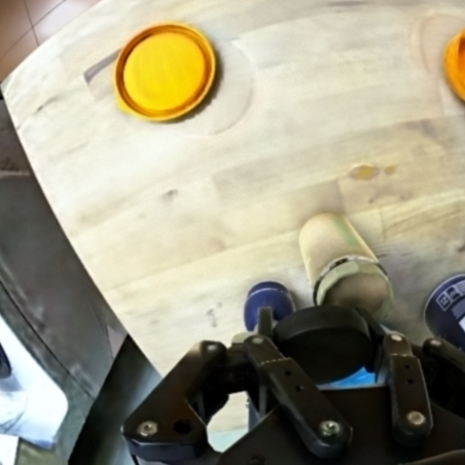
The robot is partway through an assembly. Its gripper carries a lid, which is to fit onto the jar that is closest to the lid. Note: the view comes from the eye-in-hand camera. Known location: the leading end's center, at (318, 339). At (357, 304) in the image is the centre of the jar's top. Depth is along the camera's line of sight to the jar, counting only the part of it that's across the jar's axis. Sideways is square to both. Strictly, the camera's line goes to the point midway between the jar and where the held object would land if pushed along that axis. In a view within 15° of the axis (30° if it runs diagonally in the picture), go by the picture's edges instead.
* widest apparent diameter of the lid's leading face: 99 px
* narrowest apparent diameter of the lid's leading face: 61 px
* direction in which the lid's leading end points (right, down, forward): [0.02, -0.68, 0.73]
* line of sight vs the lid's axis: 52.7 deg
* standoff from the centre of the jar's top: 21 mm
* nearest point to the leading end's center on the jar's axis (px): (367, 328)
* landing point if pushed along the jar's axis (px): (314, 314)
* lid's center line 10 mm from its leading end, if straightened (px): (321, 353)
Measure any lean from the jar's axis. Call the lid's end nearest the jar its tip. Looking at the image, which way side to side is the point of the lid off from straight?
Right
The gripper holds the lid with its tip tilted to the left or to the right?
The tip is tilted to the right.
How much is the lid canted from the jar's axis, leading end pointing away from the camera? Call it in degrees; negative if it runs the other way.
-9.3
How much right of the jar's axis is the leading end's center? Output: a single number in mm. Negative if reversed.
-25
